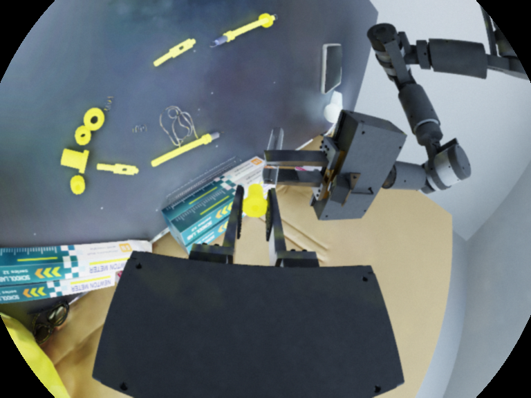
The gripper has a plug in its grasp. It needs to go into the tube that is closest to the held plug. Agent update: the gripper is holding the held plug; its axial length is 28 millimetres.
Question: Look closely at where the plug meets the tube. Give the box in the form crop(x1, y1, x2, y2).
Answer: crop(190, 140, 290, 240)
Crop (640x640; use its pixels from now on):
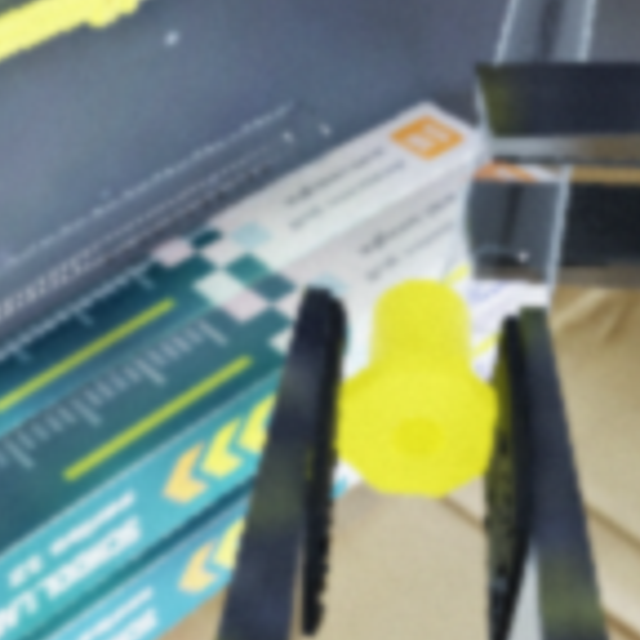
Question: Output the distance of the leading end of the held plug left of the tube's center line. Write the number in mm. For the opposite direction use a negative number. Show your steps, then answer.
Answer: Leading end at (421,318), tube at (495,293)
Gap along the axis ≈ 9.4 mm
Pushed straight in, it lands at (430,281)
Its miss has a component of 65.3 px left
Scale that way ≈ 6.06 px/mm
Offset = 65.3 / 6.06 = 10.8 mm
Answer: 10.8
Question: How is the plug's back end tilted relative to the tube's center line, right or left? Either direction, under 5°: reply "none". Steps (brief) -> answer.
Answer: Leading end at (421,318)
20 mm back along its center line: (418,399)
If it were straight, that would be at (399,404)
The difference has a component of 18.0 px right
At about 6.76 px/mm, that's 18.0 / 6.76 = 2.7 mm
Its back end leans asin(2.7 / 20) = 8° that way, so its leading end points left
Answer: Right
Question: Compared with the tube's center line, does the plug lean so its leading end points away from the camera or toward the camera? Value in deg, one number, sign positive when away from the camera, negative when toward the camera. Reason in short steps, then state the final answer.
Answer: If it were straight, the plug would be seen about 41° from end-on
It's seen about 37° from end-on
Its back end leans 41 - 37 = 4° toward the camera, so its leading end points away from the camera
Answer: 4
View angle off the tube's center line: 40°
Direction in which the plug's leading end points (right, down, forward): [-0.02, -0.64, 0.77]
